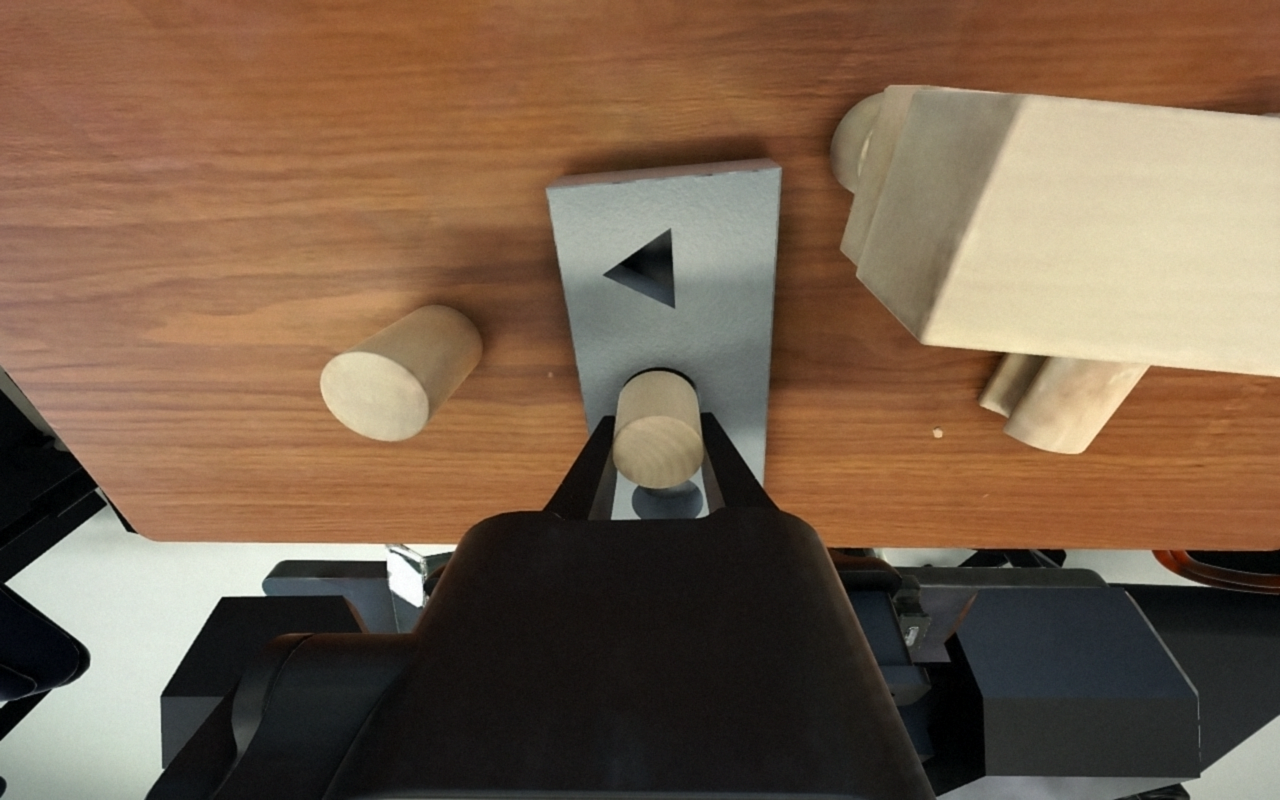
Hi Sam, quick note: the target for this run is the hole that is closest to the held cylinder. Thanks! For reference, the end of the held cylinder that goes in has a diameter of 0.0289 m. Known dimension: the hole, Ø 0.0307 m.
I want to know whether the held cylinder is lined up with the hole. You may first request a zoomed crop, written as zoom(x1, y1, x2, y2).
zoom(560, 300, 750, 490)
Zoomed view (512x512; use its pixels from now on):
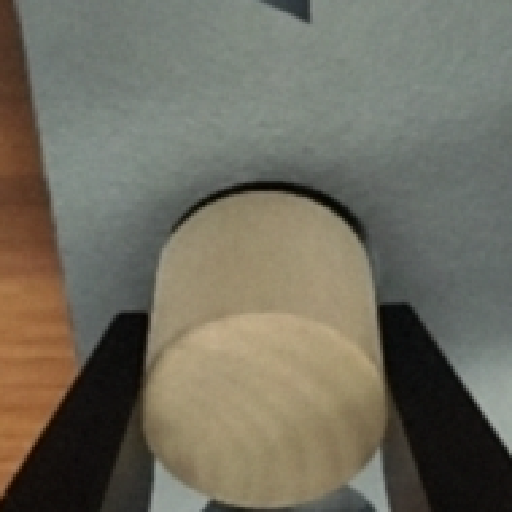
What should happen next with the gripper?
Shift the held cylinder 2.5 mm to the far side. Then push it straight in.
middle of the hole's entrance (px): (268, 278)
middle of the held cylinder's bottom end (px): (263, 282)
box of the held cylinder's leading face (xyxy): [157, 189, 370, 368]
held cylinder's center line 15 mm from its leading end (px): (264, 346)
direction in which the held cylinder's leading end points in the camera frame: [0.03, -0.53, 0.85]
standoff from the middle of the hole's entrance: 5.1 mm
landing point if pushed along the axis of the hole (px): (264, 262)
